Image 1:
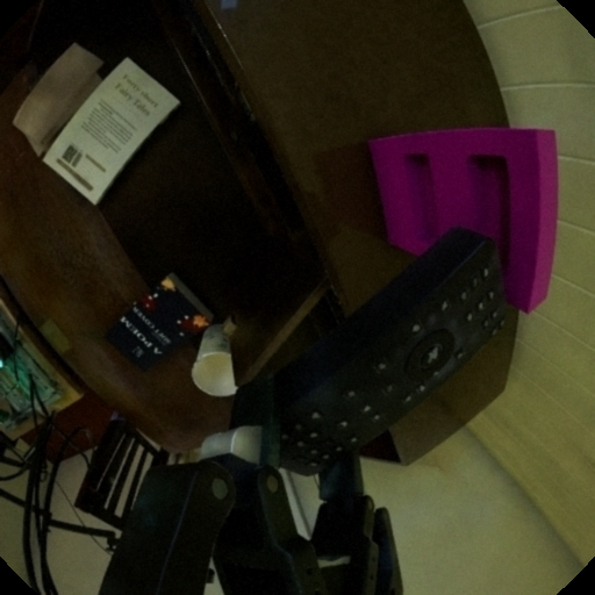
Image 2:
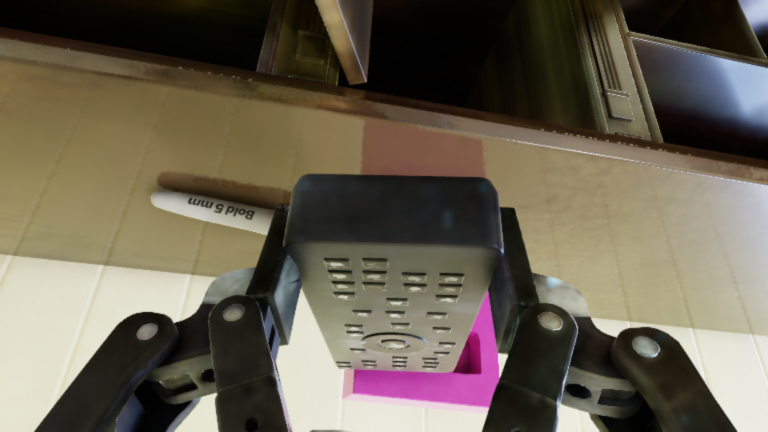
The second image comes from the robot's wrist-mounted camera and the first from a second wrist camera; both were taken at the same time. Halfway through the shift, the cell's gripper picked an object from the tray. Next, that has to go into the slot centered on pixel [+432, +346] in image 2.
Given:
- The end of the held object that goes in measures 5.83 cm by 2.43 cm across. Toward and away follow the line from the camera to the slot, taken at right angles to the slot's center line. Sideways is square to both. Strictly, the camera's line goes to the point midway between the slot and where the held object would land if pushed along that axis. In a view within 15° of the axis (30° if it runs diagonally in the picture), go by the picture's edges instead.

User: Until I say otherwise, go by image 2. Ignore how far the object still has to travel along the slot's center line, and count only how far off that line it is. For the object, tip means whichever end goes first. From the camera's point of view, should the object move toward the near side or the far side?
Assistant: Toward the far side.
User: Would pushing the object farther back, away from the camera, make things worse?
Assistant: No
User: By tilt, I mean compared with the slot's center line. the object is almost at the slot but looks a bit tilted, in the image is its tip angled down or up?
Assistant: its tip is angled down.
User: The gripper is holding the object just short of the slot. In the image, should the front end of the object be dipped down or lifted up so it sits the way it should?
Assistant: up
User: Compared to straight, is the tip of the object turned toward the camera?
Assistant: No
